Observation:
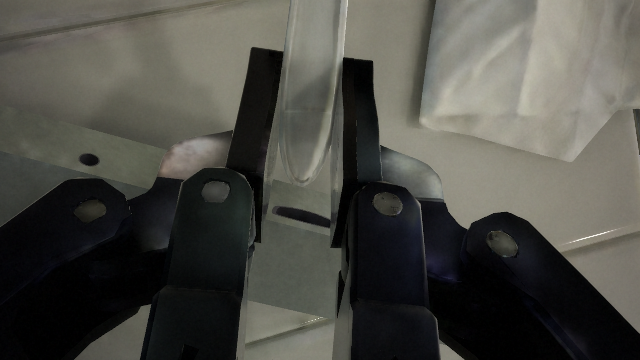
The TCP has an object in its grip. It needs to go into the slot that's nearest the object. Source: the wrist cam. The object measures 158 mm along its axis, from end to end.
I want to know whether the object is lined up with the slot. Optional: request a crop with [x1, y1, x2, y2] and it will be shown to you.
[200, 50, 500, 350]
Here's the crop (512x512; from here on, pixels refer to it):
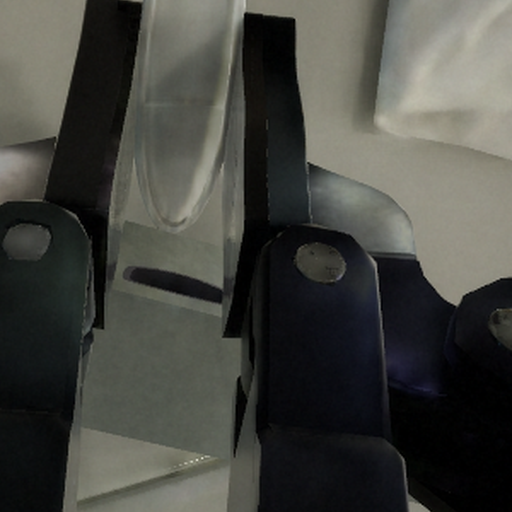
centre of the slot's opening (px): [177, 283]
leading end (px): [172, 229]
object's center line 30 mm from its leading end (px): [190, 53]
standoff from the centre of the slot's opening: 8.1 mm
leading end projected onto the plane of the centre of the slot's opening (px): [154, 268]

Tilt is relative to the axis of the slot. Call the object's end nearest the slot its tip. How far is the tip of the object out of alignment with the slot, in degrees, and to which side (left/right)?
13 degrees, right

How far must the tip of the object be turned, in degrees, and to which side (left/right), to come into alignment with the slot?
13 degrees, left

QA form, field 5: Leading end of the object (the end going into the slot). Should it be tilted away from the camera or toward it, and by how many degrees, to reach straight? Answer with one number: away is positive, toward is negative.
-5°

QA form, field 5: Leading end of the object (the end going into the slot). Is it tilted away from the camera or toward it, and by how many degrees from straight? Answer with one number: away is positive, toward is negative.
5°

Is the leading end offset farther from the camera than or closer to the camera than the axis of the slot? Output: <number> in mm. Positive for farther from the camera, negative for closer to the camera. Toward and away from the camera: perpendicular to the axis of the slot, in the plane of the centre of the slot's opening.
1.1

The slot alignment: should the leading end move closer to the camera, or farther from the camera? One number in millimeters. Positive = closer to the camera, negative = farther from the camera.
1.1
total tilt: 14°
